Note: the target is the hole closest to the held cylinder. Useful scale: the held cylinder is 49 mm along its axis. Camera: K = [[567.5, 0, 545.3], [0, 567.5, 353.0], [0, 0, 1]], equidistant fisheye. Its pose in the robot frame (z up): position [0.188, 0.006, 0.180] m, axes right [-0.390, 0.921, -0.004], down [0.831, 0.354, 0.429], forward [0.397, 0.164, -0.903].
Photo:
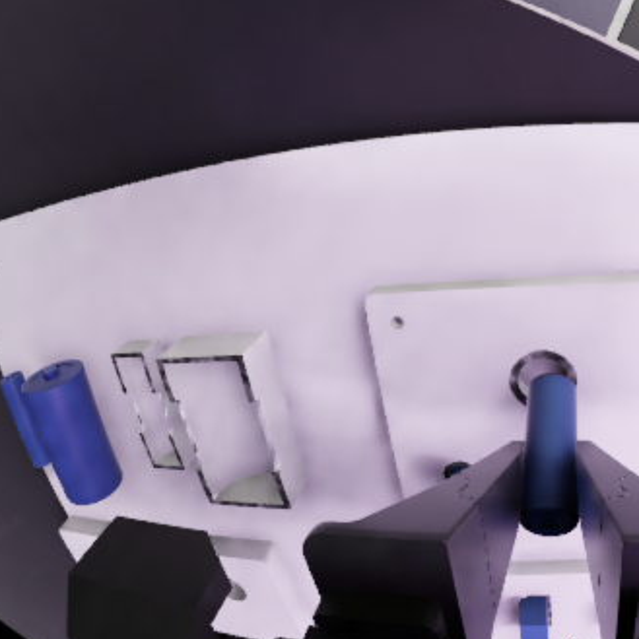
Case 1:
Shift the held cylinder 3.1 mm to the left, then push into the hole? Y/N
No. Swing the held cylinder's back end 18° nearer to the camera, pivoting on its leading end. Then make that move, and push it straight in.

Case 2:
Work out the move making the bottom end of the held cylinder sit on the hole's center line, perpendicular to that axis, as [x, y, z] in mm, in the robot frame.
[1.5, -2.7, 0.0]

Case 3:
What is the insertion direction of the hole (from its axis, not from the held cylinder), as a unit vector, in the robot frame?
[0.00, 0.00, -1.00]

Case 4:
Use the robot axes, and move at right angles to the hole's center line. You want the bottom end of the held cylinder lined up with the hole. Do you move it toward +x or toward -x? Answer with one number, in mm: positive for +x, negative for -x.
1.5

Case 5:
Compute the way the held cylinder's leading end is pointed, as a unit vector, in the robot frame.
[-0.30, -0.10, -0.95]
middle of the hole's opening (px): [543, 381]
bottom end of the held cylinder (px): [552, 388]
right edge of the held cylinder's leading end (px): [576, 389]
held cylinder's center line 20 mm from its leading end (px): [551, 438]
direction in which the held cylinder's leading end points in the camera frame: [0.03, -0.69, 0.72]
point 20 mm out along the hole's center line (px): [542, 412]
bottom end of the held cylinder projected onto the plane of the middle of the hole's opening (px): [552, 380]
